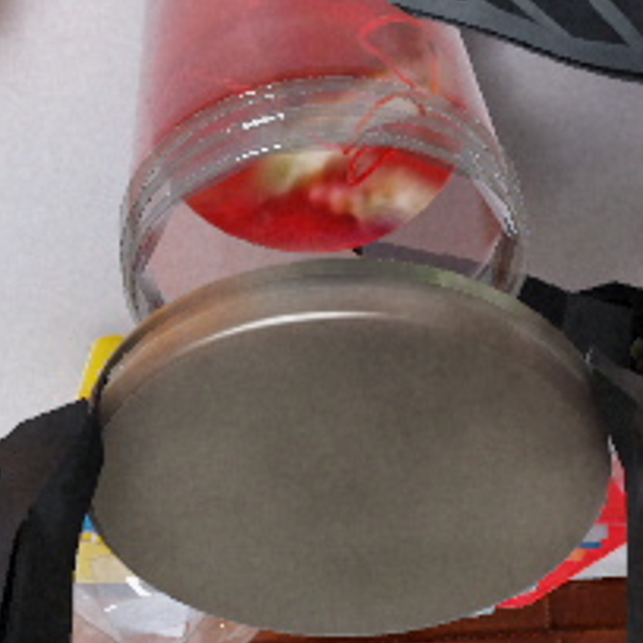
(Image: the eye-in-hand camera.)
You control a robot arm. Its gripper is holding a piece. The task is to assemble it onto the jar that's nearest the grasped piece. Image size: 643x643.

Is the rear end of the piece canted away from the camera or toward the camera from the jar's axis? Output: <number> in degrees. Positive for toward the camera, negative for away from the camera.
+13

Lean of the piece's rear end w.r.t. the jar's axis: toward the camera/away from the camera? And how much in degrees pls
13° toward

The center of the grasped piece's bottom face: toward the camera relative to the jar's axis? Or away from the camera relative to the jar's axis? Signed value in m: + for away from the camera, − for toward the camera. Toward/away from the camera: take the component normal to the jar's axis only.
-0.0047

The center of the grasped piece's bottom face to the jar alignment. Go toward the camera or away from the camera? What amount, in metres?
0.0047 m away

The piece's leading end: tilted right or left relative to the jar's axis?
Right

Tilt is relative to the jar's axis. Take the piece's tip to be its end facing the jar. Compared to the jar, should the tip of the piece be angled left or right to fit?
Left.

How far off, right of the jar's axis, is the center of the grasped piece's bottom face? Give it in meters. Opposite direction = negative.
-0.0012
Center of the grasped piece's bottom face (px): (350, 460)
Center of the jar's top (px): (334, 294)
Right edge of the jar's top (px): (530, 269)
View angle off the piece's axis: 51°
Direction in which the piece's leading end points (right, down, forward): [-0.05, -0.64, 0.77]
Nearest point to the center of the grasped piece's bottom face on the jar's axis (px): (358, 471)
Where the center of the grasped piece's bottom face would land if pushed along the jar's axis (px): (327, 281)
